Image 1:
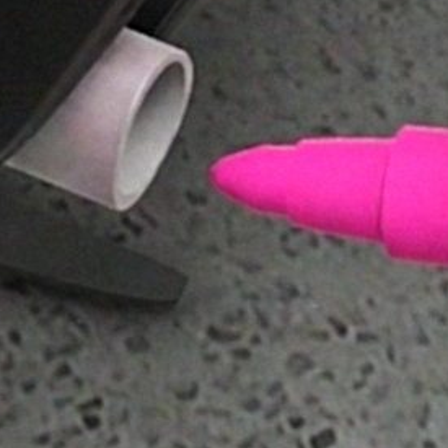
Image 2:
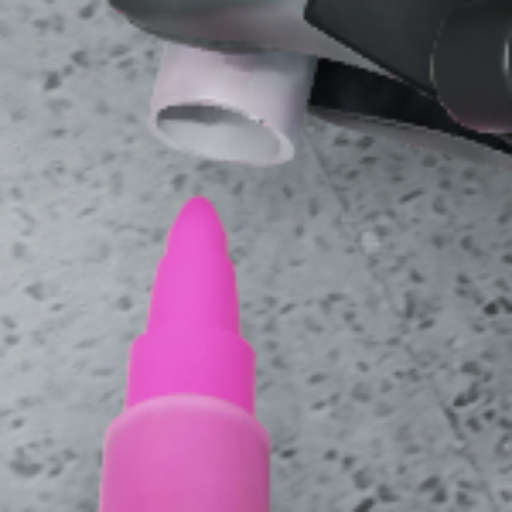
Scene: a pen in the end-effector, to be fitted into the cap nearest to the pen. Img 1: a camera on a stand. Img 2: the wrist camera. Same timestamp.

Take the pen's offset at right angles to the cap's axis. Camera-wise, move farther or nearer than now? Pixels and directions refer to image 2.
Nearer
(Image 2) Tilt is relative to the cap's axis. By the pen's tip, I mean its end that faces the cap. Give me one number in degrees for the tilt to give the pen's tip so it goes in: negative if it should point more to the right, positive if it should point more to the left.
-10°
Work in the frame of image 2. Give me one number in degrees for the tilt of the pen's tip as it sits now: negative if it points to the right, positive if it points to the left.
+10°
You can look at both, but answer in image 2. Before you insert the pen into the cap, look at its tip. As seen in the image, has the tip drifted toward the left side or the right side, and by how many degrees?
The left side, 10 degrees
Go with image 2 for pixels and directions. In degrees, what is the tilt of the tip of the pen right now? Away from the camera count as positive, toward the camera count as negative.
+13°
